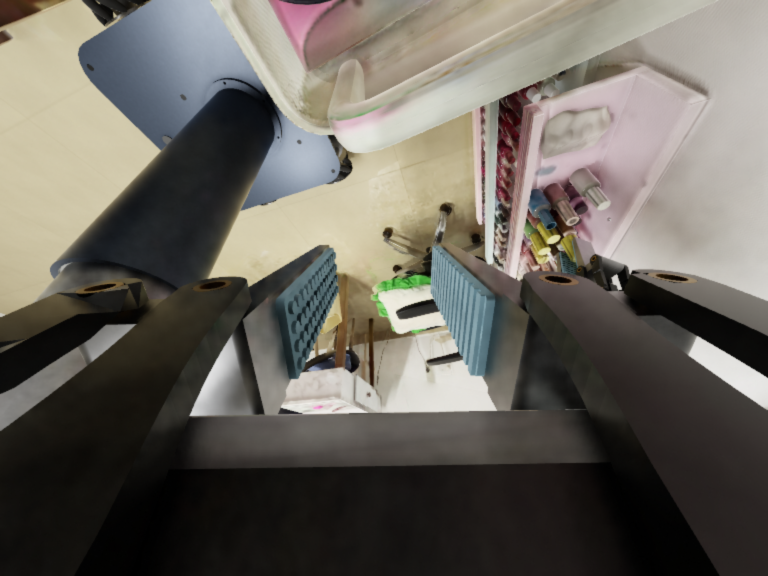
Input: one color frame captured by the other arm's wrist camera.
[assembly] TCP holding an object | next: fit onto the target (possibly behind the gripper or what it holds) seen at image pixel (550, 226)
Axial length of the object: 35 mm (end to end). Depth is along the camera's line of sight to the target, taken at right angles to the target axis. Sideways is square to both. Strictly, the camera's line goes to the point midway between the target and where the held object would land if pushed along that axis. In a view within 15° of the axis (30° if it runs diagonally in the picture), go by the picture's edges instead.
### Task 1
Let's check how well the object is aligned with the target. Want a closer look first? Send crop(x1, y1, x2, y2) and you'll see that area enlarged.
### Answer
crop(510, 200, 610, 300)
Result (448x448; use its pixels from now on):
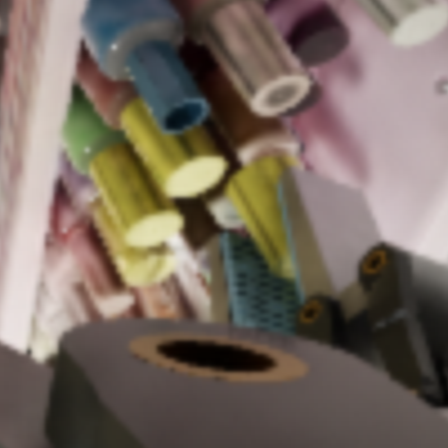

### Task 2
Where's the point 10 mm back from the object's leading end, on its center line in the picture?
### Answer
[276, 199]

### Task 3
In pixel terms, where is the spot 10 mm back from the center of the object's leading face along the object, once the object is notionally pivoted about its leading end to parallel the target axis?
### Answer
[276, 199]

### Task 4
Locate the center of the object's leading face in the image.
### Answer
[262, 177]

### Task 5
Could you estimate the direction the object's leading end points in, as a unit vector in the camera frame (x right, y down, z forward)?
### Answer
[-0.03, -0.83, 0.56]

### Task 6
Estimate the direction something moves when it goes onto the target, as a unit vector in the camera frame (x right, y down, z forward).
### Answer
[-0.02, -0.82, 0.58]

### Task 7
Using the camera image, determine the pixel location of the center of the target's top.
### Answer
[183, 116]

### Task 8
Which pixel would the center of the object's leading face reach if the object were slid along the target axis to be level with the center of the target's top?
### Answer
[216, 103]

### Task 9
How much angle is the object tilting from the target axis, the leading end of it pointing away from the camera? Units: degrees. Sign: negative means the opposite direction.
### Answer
-1

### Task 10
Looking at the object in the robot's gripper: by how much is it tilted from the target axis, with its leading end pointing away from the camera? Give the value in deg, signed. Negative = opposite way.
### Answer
-1

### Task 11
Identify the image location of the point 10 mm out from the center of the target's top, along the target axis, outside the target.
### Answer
[195, 136]

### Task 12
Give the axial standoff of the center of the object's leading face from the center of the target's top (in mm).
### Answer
36
